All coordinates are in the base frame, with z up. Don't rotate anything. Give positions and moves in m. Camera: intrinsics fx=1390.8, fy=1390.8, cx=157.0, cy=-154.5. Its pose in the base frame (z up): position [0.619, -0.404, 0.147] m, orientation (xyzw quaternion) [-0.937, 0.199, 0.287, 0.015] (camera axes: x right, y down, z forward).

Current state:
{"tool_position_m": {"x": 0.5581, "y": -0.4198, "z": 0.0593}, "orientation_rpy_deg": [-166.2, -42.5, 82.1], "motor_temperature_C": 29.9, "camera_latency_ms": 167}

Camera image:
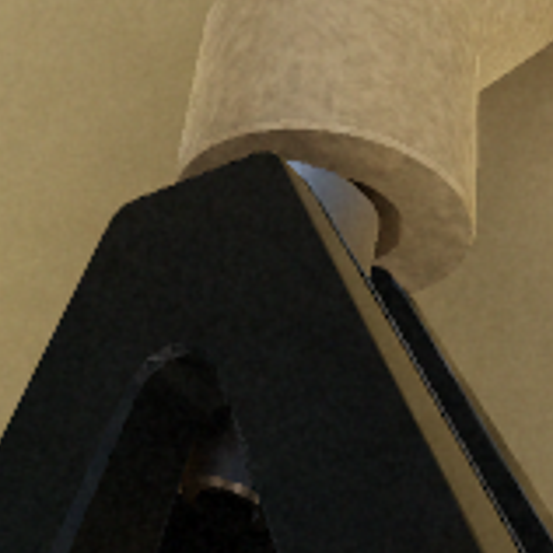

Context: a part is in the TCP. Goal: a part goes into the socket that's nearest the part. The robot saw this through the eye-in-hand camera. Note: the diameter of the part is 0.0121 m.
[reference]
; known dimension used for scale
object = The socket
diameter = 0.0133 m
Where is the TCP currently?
{"x": 0.5581, "y": -0.4198, "z": 0.0593}

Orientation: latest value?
[-166.2, -42.5, 82.1]

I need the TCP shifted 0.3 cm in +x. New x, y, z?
{"x": 0.5611, "y": -0.4198, "z": 0.0593}
